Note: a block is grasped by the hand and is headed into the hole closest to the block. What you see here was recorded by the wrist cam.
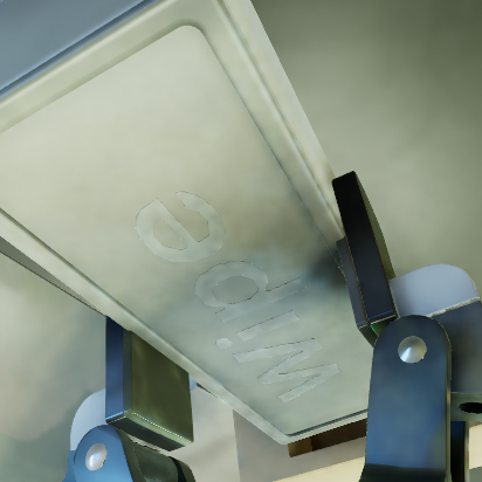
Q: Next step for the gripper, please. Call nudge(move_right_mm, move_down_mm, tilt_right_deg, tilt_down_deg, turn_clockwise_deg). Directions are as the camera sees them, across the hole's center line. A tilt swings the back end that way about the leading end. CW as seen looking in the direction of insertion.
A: nudge(0.0, 0.5, 1, 1, 2)
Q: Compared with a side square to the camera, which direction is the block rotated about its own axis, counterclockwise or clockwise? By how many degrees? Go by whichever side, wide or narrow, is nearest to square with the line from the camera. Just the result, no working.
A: Clockwise, 22.9°
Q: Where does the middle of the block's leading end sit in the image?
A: (344, 385)
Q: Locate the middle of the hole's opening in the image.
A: (353, 397)
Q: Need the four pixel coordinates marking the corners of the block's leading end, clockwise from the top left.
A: (270, 374), (406, 323), (429, 397), (281, 446)
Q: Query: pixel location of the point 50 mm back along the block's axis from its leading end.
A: (277, 304)
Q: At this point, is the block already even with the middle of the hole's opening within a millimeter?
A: No
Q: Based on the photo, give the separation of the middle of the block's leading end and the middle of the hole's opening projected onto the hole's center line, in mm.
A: 9 mm
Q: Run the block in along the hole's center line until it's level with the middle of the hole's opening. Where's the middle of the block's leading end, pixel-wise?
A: (352, 396)
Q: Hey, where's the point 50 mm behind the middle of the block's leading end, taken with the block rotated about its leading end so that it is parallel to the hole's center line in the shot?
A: (281, 307)
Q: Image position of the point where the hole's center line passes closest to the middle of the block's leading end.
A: (344, 386)
